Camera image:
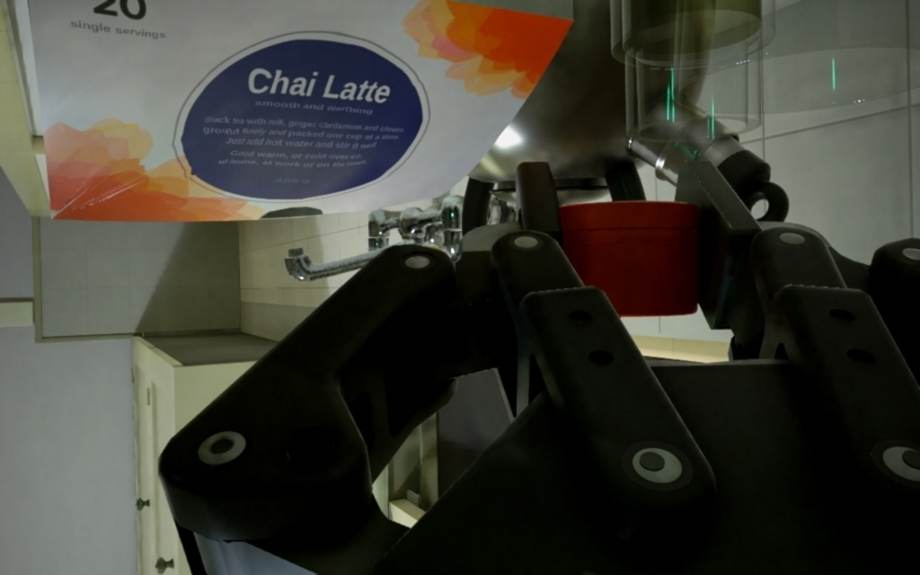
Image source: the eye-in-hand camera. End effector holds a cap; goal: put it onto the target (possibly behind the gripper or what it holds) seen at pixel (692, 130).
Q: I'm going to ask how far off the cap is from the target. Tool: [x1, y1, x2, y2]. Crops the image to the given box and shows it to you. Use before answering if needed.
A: [270, 0, 780, 510]
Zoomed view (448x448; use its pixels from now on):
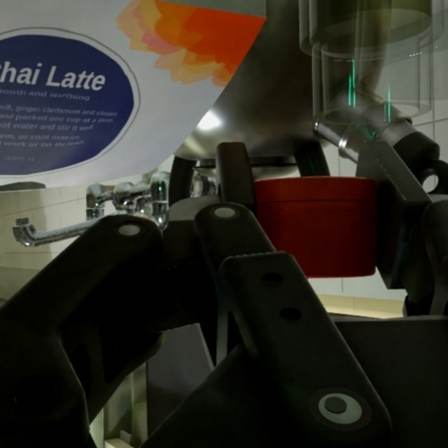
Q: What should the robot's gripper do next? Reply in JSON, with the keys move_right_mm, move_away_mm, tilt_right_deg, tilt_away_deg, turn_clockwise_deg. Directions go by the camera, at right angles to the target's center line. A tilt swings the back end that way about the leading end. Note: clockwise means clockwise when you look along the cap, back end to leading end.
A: {"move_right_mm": 14.7, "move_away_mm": -4.1, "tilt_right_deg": 0, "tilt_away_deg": 0, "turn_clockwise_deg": 0}
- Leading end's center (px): (307,183)
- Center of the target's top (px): (370,114)
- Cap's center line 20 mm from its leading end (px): (308,265)
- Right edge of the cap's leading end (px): (376,180)
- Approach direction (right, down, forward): [-0.02, -1.00, -0.01]
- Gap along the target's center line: 15 mm
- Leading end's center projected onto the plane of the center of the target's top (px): (306,121)
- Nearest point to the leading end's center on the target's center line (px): (371,178)
